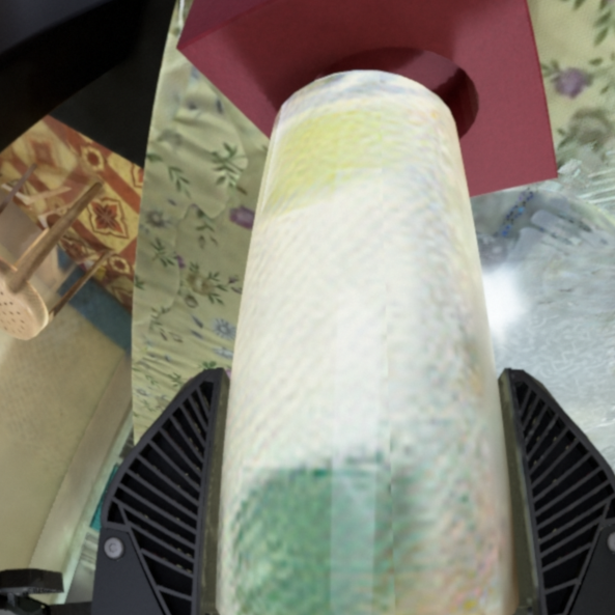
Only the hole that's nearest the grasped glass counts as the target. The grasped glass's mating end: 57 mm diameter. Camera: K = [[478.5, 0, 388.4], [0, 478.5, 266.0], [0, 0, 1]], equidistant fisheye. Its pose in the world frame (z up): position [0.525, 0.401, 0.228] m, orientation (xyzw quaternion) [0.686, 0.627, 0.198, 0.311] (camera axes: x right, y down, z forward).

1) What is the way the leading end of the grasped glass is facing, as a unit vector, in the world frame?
[-0.40, -0.08, -0.91]
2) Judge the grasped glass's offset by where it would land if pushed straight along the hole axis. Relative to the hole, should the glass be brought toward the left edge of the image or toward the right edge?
It should be brought toward the right edge.
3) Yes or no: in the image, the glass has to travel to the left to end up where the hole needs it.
No
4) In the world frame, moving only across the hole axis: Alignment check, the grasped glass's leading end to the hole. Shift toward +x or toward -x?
+x
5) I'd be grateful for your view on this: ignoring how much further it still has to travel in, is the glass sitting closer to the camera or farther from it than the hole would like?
closer
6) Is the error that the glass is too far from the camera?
No
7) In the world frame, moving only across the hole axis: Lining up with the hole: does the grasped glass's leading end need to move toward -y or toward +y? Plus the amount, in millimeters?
+y, 7.9 mm
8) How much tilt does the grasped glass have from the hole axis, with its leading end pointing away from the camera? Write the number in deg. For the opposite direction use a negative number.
1
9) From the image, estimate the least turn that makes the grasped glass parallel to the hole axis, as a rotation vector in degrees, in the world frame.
[-2, 1, 1]
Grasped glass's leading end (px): (364, 131)
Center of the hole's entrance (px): (391, 113)
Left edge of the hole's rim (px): (302, 119)
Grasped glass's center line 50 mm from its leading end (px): (363, 282)
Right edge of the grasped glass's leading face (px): (451, 129)
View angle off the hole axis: 48 deg
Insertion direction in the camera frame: [-0.05, -0.92, 0.39]
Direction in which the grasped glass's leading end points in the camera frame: [-0.02, -0.91, 0.41]
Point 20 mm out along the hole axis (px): (394, 162)
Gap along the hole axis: 10.4 mm
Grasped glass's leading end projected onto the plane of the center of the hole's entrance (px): (363, 106)
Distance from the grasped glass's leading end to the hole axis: 9.5 mm
